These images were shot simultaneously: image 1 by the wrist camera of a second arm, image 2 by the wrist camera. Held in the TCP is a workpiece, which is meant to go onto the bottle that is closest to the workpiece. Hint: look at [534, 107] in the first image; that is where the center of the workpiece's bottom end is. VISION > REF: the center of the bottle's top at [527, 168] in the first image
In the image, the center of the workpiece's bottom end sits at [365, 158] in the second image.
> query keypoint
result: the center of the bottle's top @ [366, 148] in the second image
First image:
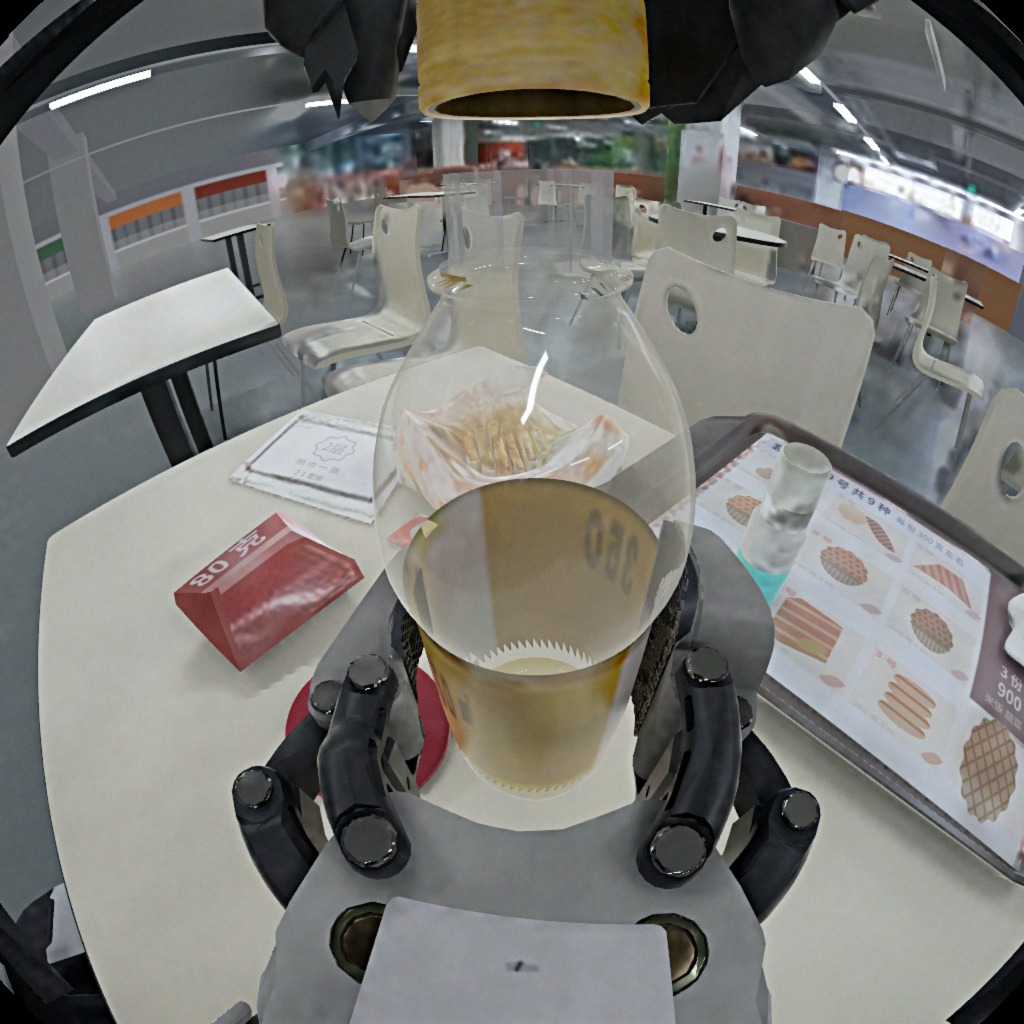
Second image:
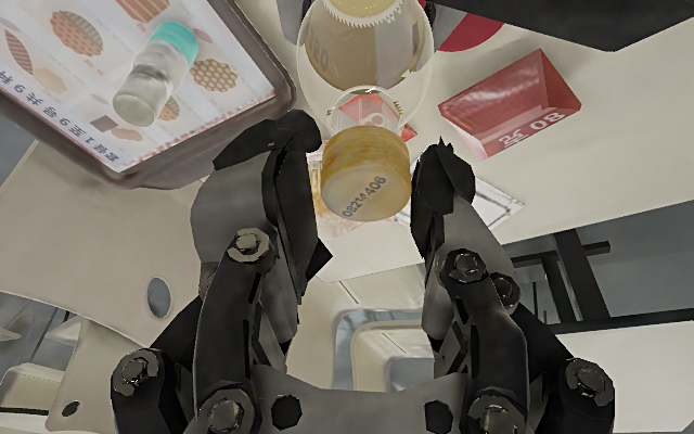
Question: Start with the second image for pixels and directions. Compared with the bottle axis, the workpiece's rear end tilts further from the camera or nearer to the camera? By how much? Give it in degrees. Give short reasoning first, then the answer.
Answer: If it were straight, the workpiece would be seen about 43° from end-on
It's seen about 44° from end-on
Its rear end leans 44 - 43 = 1° further from the camera, so its leading end points nearer to the camera
Answer: 1° further

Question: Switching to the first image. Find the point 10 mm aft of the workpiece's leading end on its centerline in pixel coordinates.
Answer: [532, 40]

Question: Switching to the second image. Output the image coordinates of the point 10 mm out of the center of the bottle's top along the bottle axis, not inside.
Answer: [366, 168]

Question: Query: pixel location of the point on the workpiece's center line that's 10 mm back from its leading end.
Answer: [365, 180]

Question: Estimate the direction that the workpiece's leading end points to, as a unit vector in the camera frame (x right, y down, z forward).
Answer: [0.03, -0.80, 0.60]

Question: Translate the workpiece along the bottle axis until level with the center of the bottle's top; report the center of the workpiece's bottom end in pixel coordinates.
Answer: [365, 141]

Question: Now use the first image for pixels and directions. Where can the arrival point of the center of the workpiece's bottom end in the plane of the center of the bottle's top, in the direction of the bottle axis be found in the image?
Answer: [535, 168]

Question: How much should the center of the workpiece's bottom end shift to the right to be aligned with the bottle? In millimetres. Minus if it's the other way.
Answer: -1.2

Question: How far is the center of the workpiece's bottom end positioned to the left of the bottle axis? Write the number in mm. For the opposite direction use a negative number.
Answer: -1.2
